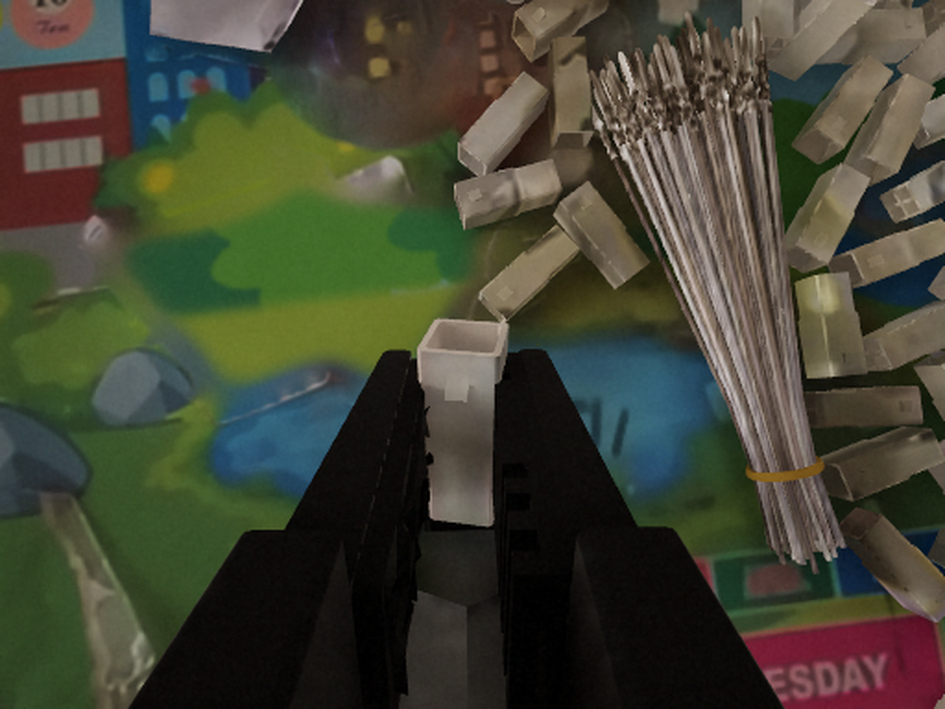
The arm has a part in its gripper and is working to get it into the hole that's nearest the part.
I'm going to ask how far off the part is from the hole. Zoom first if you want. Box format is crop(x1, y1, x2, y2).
crop(290, 270, 690, 670)
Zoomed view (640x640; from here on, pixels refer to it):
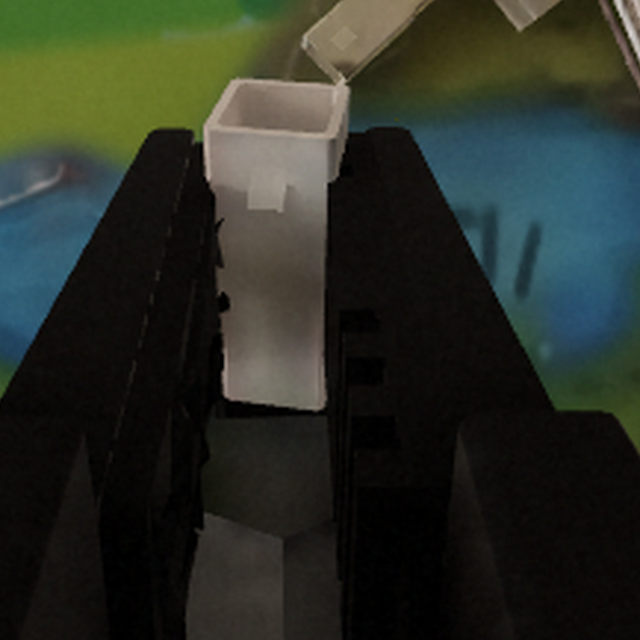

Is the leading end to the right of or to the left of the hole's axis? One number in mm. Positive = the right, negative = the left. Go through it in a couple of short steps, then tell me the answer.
Leading end at (281, 369), hole at (278, 383)
Gap along the axis ≈ 2.5 mm
Pushed straight in, it lands at (282, 395)
Its miss has a component of 3.3 px to the right
Scale that way ≈ 10.89 px/mm
Offset = 3.3 / 10.89 = 0.3 mm
=> 0.3

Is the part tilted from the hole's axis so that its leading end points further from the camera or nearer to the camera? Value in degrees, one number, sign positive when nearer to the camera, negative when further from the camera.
-17

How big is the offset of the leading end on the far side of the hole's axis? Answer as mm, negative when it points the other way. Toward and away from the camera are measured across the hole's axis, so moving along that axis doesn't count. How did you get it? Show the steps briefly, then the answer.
Leading end at (281, 369), hole at (278, 383)
Gap along the axis ≈ 2.5 mm
Pushed straight in, it lands at (282, 395)
Its miss has a component of 11.5 px nearer to the camera
Scale that way ≈ 5.22 px/mm
Offset = 11.5 / 5.22 = 2.2 mm
=> -2.2

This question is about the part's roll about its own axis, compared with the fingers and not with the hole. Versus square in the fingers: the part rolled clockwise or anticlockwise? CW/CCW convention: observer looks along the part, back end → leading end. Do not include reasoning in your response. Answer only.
clockwise

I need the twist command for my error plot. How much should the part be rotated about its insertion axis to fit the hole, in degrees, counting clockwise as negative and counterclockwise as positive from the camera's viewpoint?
11°

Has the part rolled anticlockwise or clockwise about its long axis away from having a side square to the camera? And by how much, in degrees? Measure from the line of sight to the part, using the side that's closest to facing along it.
clockwise, 11°
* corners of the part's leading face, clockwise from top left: (244, 331), (336, 341), (323, 411), (222, 398)
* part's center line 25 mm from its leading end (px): (280, 118)
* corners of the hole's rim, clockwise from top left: (217, 356), (337, 354), (349, 415), (208, 418)
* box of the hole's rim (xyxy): [208, 354, 349, 418]
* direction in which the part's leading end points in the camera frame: [0.00, 0.89, 0.45]
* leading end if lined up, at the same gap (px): (278, 358)
